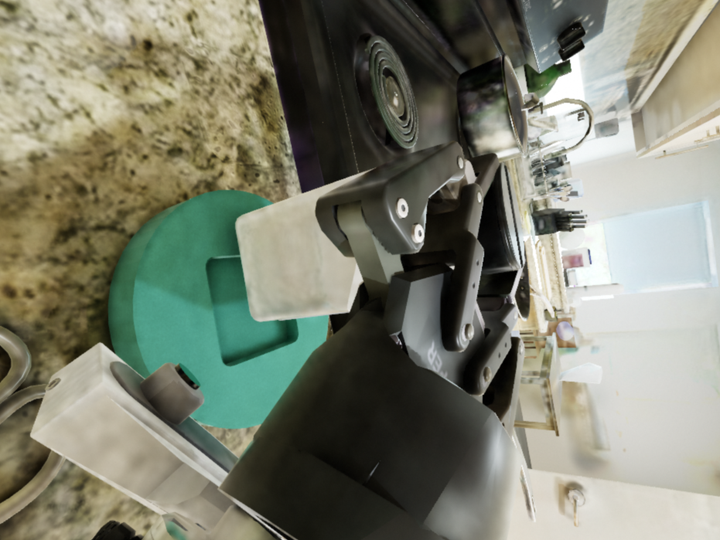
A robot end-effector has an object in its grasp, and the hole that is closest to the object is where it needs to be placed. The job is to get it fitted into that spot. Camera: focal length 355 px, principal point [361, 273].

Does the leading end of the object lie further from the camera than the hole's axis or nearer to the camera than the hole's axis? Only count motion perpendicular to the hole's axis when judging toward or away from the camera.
Further
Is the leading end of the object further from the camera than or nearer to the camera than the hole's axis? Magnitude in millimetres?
Further, 15.3 mm
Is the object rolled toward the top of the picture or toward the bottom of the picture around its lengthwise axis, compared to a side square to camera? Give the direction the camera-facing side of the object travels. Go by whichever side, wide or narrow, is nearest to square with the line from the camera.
Up
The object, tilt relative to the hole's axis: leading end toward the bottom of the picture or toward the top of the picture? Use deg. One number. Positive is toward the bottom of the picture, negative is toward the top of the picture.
1
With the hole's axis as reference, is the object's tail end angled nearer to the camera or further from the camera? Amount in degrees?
Further, 1°
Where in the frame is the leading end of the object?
[279, 266]
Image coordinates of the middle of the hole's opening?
[257, 303]
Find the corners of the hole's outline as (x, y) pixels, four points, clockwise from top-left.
[203, 257], [284, 251], [299, 340], [223, 370]
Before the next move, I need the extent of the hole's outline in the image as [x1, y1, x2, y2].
[203, 251, 299, 370]
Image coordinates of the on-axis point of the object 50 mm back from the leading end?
[331, 255]
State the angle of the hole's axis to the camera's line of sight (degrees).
41°
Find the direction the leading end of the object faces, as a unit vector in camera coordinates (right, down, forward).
[-0.84, 0.15, 0.52]
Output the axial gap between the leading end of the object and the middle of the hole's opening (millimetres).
12.6 mm
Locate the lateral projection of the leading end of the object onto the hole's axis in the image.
[269, 302]
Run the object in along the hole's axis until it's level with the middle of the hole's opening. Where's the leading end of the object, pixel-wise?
[267, 269]
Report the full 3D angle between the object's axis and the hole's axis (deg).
1°
